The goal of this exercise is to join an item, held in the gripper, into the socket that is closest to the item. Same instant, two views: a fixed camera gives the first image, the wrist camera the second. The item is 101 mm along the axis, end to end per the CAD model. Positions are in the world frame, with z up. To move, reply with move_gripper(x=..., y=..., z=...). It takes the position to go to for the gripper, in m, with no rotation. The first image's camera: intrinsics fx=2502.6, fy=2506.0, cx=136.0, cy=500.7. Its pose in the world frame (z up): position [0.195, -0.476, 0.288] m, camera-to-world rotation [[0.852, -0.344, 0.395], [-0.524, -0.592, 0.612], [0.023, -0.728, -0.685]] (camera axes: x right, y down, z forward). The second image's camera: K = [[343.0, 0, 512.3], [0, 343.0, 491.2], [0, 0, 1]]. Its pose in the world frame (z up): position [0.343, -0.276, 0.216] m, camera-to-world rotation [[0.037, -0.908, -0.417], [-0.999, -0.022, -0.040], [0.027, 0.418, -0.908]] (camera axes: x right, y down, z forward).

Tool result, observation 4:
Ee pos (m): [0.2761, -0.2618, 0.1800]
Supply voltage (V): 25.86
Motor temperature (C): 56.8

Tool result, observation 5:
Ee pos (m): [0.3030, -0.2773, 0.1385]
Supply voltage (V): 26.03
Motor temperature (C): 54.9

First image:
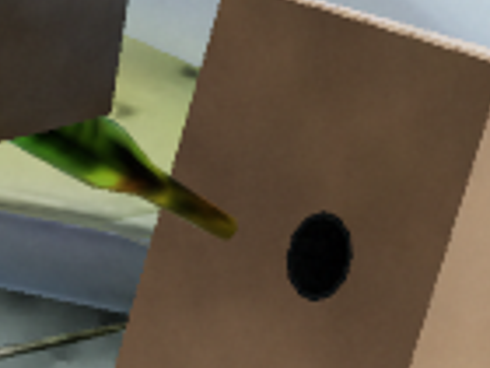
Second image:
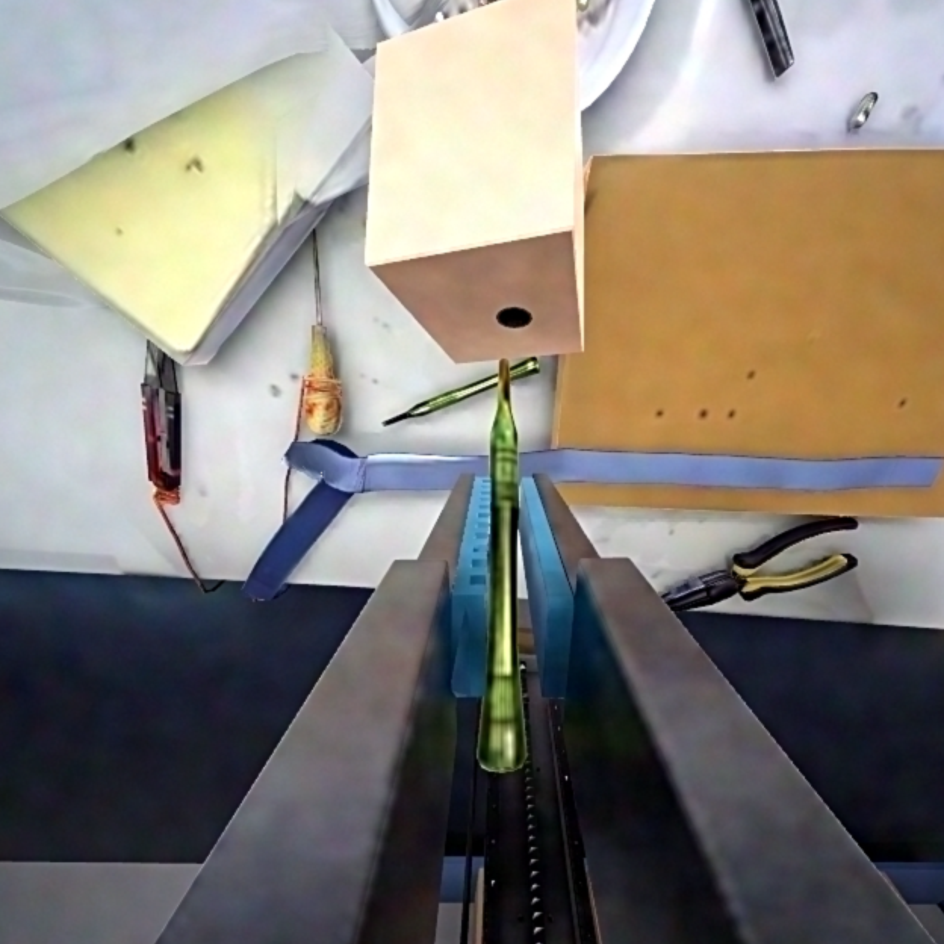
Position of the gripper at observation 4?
[0.2761, -0.2618, 0.1800]
